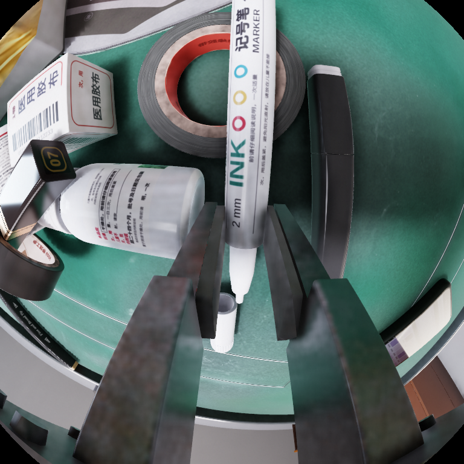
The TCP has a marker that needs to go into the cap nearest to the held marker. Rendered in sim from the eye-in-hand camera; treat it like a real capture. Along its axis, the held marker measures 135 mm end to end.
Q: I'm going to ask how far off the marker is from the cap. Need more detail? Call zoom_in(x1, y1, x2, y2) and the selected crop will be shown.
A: zoom_in(190, 260, 290, 360)
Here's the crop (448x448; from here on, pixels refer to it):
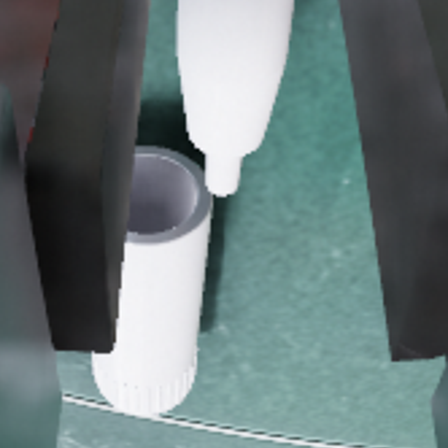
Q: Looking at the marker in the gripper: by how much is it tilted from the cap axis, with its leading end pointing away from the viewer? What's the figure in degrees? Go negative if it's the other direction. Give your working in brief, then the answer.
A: If it were straight, the marker would be seen about 40° from end-on
It's seen about 46° from end-on
Its rear end leans 46 - 40 = 6° away from the viewer, so its leading end points toward the viewer
=> -6
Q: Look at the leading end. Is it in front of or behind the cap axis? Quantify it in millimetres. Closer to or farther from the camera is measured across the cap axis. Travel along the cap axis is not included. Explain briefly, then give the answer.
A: Leading end at (221,192), cap at (145,193)
Gap along the axis ≈ 6.1 mm
Pushed straight in, it lands at (217,228)
Its miss has a component of 31.1 px toward the viewer
Scale that way ≈ 7.07 px/mm
Offset = 31.1 / 7.07 = 4.4 mm
=> In front, 4.4 mm
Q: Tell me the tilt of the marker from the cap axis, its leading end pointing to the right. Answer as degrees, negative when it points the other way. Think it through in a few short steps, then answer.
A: Leading end at (221,192)
20 mm back along its center line: (233,32)
If it were straight, that would be at (235,46)
The difference has a component of 1.6 px to the left
At about 11.26 px/mm, that's 1.6 / 11.26 = 0.1 mm
Its rear end leans asin(0.1 / 20) = 0° that way
=> 0
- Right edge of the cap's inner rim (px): (197,196)
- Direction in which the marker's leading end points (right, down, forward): [-0.03, 0.91, 0.42]
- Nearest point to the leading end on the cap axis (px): (146,156)
